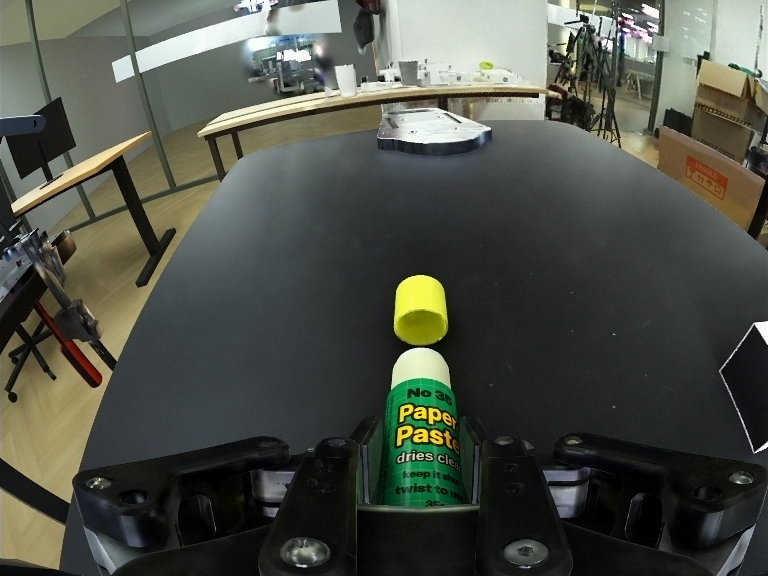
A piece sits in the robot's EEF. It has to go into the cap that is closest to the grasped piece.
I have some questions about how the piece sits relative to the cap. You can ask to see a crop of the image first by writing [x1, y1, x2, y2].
[270, 250, 570, 550]
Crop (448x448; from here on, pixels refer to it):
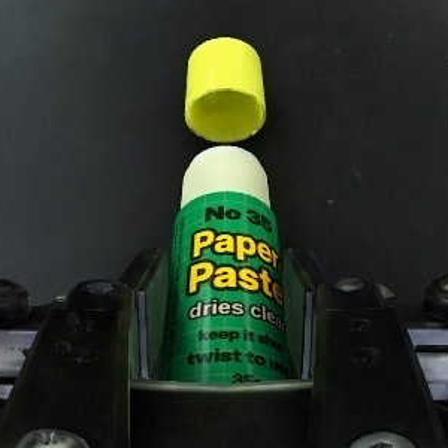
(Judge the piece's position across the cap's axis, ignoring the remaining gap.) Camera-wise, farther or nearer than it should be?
Nearer
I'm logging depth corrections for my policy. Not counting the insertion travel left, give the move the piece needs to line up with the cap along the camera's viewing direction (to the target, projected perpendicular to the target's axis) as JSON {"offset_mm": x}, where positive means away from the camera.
{"offset_mm": 3.7}
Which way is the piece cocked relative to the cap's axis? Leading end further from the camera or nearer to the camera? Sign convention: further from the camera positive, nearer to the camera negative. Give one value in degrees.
+13
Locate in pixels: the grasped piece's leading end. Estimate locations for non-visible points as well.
(225, 174)
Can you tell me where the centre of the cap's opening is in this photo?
(225, 116)
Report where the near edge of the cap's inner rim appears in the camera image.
(225, 90)
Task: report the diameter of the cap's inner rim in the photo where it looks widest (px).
73
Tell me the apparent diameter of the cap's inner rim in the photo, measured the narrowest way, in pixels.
49
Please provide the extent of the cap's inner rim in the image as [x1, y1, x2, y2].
[189, 90, 262, 140]
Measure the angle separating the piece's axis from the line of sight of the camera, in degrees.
40
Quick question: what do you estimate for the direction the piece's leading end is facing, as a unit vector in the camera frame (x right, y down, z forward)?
[0.08, -0.46, 0.89]
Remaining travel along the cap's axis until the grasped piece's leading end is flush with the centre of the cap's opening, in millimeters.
29.4 mm
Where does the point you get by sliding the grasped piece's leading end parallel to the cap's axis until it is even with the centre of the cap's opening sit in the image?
(224, 109)
